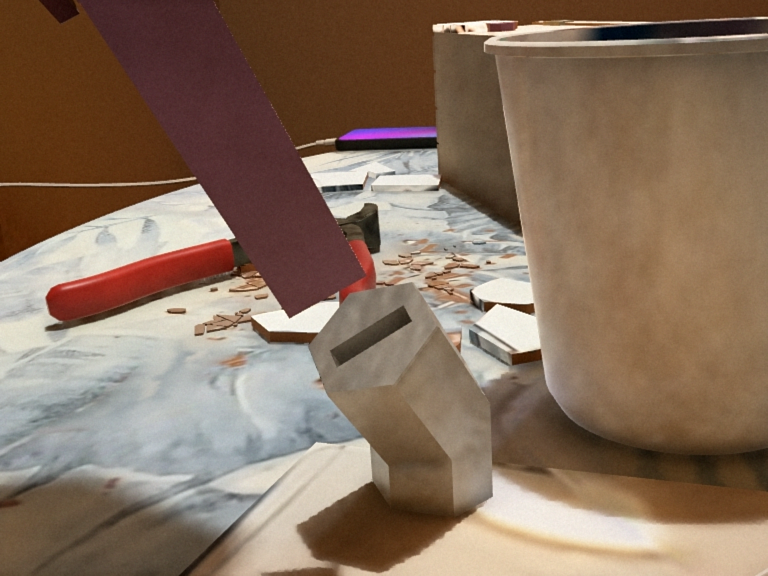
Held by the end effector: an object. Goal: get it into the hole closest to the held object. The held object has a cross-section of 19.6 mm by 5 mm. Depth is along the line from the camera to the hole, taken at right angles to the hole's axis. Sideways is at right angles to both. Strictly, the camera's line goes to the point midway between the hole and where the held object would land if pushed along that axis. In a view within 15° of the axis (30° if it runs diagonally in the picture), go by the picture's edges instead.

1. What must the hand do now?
Swing the object's tail end 5° left and 2° closer to the camera, pivoting on its leading end. Move the object 2.0 mm right and 1.0 mm farther from the camera. Then guide it straight in.
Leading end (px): x=325, y=291
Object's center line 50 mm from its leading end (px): x=215, y=110
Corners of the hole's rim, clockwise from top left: x=329, y=350, x=403, y=305, x=412, y=321, x=336, y=367
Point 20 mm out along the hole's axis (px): x=331, y=284
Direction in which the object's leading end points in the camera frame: [0.38, 0.68, 0.62]
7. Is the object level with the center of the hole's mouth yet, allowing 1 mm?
No
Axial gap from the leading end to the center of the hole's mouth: 20.3 mm
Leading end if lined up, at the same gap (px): x=330, y=283
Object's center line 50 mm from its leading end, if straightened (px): x=199, y=127
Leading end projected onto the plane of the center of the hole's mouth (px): x=365, y=343
